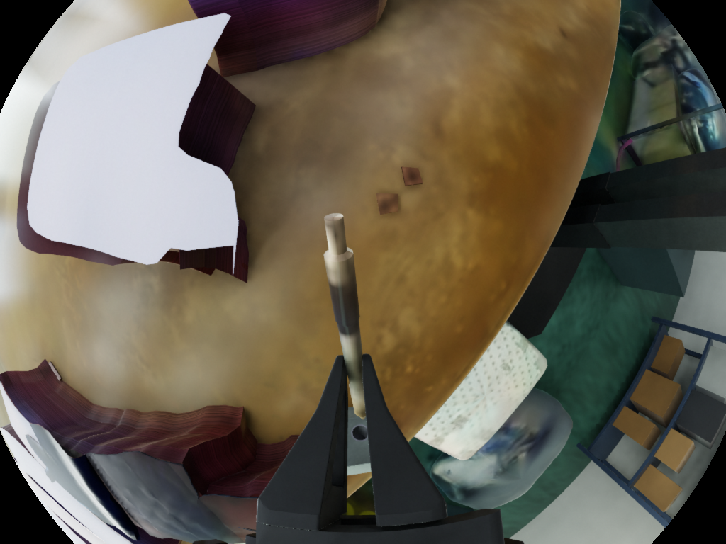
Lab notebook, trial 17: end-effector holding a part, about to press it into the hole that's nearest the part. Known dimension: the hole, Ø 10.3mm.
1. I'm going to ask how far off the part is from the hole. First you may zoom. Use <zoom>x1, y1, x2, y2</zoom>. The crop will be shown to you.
<zoom>310, 370, 410, 470</zoom>
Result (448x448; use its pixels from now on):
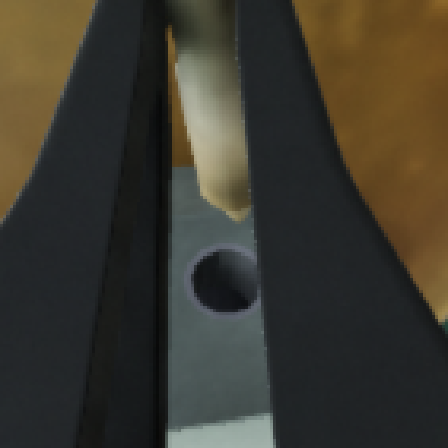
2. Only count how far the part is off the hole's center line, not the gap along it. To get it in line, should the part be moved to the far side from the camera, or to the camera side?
To the camera side, 10.1 mm.
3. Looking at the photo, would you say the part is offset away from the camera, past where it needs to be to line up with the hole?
Yes
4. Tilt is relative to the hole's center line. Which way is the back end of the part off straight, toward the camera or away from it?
Away from the camera, by 2°.
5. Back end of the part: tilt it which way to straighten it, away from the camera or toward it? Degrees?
Toward the camera, 2°
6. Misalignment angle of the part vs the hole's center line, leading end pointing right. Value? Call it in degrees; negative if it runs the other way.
8
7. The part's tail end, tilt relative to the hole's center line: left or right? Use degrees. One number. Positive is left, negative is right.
8
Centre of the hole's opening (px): (227, 281)
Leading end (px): (239, 218)
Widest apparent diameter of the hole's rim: 72 px
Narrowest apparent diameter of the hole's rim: 63 px
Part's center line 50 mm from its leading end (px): (211, 45)
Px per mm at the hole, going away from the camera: 6.2
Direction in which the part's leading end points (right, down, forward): [0.07, 0.82, 0.57]
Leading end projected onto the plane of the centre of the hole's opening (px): (239, 220)
